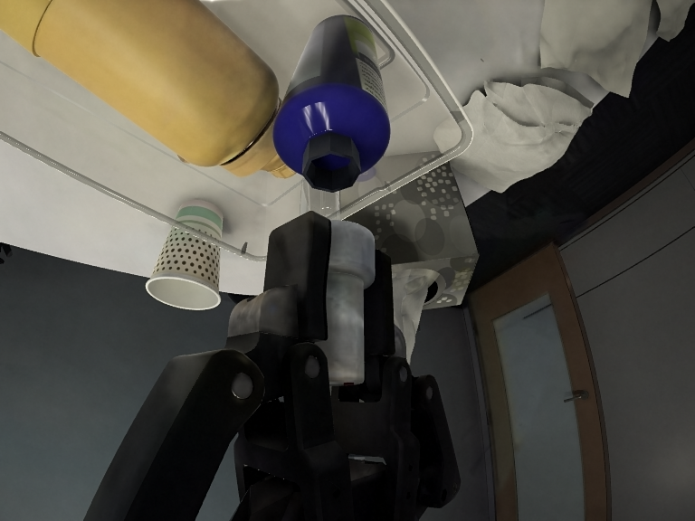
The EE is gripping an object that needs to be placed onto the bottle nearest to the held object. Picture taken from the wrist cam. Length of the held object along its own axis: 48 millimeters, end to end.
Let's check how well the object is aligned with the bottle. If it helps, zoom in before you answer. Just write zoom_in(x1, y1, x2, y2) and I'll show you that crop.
zoom_in(140, 90, 470, 420)
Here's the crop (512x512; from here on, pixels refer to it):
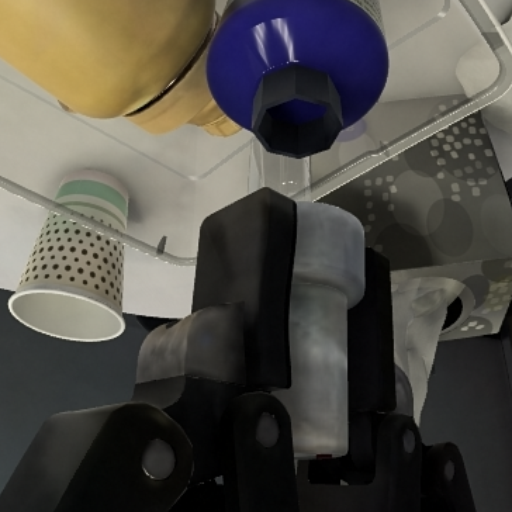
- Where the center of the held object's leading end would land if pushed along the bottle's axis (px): (298, 142)
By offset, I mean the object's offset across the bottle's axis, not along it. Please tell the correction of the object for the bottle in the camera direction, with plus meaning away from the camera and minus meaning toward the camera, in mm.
-5.0 mm
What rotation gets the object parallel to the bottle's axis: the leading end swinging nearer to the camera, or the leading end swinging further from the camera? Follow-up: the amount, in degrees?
4° further
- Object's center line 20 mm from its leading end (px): (302, 320)
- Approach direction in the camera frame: [-0.05, -0.86, 0.50]
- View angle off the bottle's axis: 44°
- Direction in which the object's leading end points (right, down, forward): [-0.03, -0.90, 0.44]
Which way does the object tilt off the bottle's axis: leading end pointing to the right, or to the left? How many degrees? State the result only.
1° right
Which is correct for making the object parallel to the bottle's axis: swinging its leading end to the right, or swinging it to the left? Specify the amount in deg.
1° left
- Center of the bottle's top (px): (297, 128)
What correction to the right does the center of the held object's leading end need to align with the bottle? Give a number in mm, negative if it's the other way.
-0.2
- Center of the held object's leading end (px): (301, 235)
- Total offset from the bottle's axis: 5.0 mm
